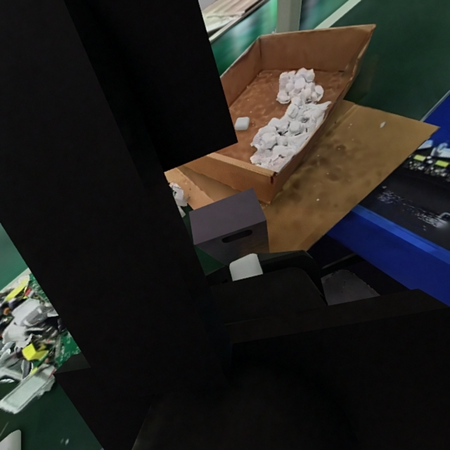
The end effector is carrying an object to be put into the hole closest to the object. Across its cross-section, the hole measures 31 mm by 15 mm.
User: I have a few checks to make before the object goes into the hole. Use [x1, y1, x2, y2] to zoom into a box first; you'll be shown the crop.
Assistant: [170, 210, 270, 310]
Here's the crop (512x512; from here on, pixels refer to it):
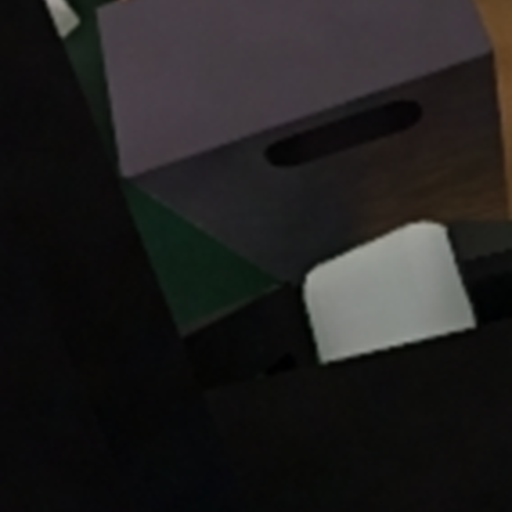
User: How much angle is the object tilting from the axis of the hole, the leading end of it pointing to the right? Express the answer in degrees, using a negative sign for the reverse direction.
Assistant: -0.2
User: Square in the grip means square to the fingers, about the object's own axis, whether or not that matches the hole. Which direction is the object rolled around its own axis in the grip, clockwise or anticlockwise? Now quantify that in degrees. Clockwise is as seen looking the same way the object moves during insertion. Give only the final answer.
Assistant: 23.4 deg anticlockwise
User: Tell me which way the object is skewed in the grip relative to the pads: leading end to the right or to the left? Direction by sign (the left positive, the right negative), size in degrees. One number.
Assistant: 3.2
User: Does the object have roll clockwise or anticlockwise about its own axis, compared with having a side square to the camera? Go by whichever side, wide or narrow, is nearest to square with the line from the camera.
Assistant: anticlockwise
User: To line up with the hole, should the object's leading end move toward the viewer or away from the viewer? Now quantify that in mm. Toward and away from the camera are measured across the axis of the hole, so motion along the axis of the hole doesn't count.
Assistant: 2 mm toward
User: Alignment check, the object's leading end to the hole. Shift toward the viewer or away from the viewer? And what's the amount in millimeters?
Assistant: 2 mm toward
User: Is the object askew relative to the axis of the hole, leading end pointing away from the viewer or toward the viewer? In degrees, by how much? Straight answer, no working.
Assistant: 1.3 deg toward
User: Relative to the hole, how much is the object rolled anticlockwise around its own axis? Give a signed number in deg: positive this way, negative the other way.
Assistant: 24.5
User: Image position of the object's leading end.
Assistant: (372, 245)
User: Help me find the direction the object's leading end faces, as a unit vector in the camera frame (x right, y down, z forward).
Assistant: [-0.24, -0.86, 0.45]
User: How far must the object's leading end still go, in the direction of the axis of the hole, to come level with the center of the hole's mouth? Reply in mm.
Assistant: 21 mm
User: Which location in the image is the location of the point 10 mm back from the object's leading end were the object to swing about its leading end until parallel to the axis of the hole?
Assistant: (389, 299)
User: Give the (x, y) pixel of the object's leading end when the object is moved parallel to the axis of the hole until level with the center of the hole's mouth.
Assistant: (341, 139)
